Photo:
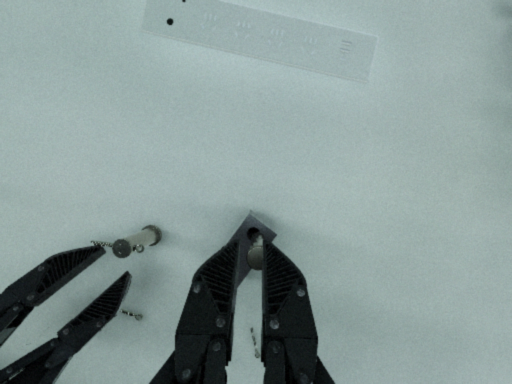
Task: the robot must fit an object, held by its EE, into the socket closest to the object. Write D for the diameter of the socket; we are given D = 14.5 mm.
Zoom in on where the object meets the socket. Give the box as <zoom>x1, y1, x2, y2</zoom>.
<zoom>200, 210, 300, 310</zoom>
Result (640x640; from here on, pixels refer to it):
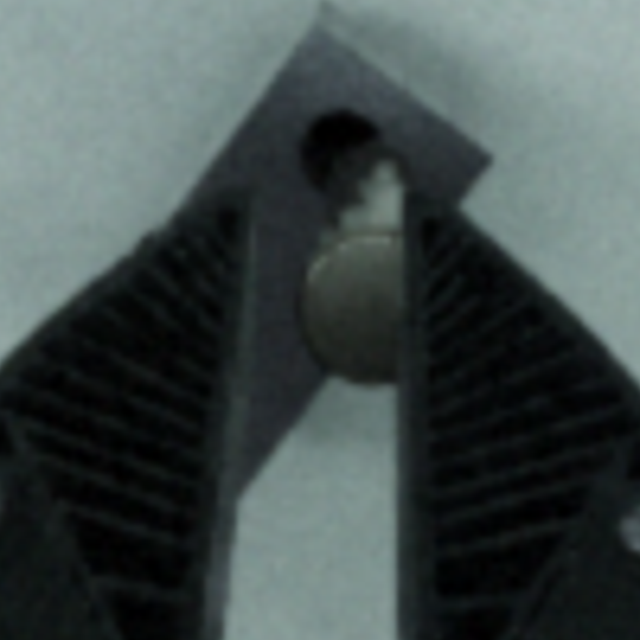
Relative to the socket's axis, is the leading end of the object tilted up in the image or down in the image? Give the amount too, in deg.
0.4 degrees down
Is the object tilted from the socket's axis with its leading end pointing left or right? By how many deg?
0.1 degrees left
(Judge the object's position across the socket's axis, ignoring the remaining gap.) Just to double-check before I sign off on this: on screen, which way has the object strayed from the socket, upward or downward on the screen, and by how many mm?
Downward, 2 mm
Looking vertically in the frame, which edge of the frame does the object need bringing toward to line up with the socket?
The top edge
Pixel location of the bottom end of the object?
(372, 185)
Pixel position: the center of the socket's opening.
(342, 154)
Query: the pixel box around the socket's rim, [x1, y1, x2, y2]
[298, 110, 386, 197]
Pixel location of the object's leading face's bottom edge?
(372, 229)
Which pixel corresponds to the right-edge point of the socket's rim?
(386, 154)
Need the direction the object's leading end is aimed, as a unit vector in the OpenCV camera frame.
[0.00, -0.01, 1.00]
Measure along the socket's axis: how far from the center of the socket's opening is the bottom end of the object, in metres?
Unclear when looking along the axis: roughly 0.010 to 0.036 m. A side view would help.
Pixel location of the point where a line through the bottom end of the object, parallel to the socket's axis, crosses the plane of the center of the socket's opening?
(371, 166)
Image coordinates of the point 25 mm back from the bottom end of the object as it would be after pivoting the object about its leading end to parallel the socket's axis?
(373, 226)
